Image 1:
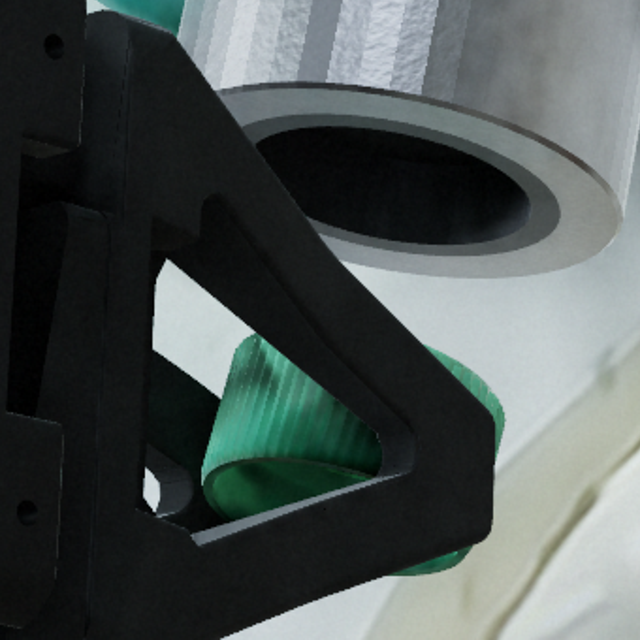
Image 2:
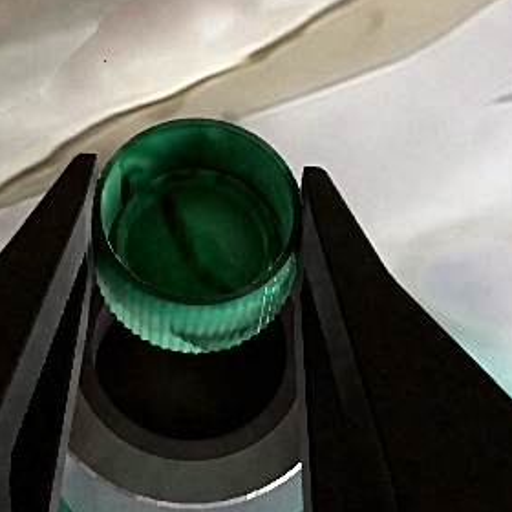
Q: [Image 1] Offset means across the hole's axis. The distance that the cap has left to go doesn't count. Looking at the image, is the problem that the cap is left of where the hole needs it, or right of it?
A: It's right of it.

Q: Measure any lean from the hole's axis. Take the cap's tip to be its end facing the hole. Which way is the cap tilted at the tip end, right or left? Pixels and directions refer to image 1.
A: Right

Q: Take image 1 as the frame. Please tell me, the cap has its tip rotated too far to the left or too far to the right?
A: Too far to the right.

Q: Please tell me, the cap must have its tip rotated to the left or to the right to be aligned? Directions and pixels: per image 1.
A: To the left.

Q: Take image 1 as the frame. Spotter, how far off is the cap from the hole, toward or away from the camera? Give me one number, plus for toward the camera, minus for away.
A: -2 mm

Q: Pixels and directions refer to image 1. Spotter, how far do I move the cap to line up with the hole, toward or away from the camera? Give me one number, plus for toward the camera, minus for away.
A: +2 mm

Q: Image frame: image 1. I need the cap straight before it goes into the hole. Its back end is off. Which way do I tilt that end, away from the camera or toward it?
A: Away from the camera.

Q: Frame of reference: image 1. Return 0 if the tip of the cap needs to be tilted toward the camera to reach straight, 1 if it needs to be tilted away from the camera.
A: 0
